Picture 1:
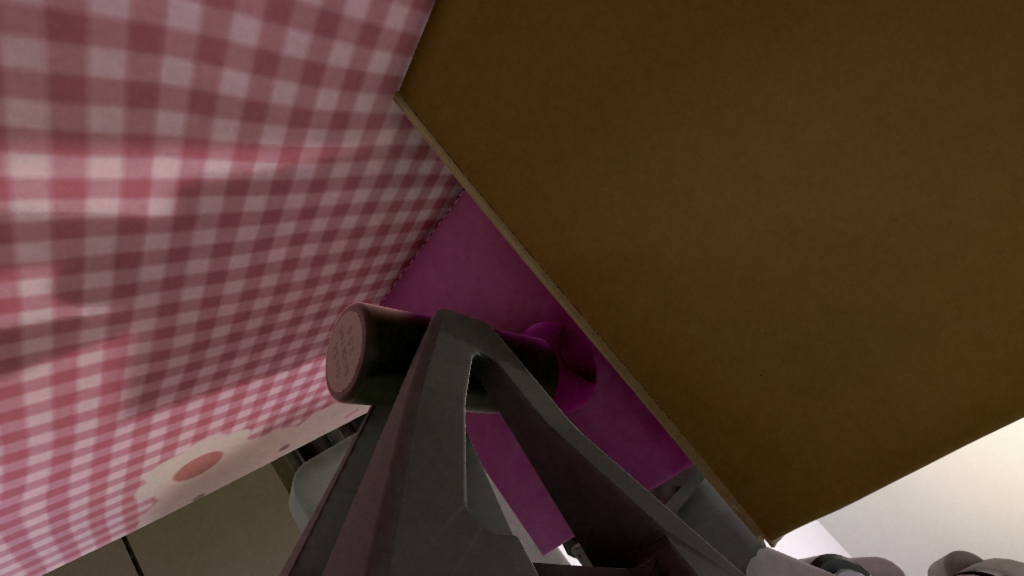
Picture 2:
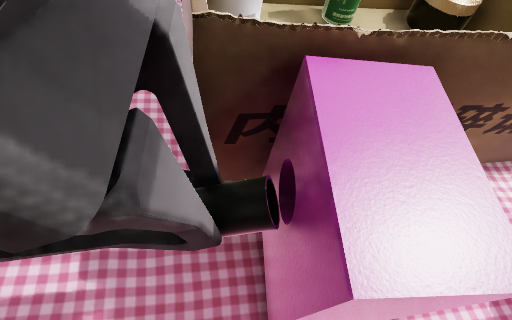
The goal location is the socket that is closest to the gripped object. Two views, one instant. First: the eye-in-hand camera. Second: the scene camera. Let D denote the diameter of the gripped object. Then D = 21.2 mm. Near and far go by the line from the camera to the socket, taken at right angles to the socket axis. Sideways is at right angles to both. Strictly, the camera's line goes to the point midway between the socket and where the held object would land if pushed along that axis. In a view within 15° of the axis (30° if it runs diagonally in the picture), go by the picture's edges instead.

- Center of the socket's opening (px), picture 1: (553, 367)
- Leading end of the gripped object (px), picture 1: (530, 376)
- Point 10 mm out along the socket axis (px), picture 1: (534, 377)
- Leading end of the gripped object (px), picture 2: (272, 201)
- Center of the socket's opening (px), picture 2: (286, 191)
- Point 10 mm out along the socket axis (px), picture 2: (261, 190)
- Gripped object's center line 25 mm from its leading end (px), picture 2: (213, 211)
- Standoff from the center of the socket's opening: 5 mm
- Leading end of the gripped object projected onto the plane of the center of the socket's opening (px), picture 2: (286, 202)
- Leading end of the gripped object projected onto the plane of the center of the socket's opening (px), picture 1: (540, 370)
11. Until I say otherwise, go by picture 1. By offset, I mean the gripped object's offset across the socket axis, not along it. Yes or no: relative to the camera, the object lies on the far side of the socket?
Yes
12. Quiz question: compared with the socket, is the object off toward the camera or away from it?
Away from it
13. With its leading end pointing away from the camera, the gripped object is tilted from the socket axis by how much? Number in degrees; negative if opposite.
-5
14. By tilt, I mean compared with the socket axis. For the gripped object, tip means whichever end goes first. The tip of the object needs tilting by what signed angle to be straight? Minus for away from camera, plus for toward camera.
-5°
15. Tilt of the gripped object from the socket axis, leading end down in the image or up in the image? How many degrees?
Down, 25 degrees
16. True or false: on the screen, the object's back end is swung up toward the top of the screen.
True
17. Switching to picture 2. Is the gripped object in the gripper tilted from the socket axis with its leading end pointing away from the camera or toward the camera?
Toward
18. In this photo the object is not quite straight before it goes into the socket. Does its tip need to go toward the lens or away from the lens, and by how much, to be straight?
Away from the lens, 24°
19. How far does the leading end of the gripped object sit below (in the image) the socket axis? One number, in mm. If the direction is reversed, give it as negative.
4
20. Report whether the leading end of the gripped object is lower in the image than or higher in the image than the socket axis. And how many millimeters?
Lower, 4 mm
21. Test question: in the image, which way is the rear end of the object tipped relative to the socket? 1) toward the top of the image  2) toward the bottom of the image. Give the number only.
2
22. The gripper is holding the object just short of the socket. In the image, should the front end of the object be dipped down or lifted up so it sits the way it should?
down
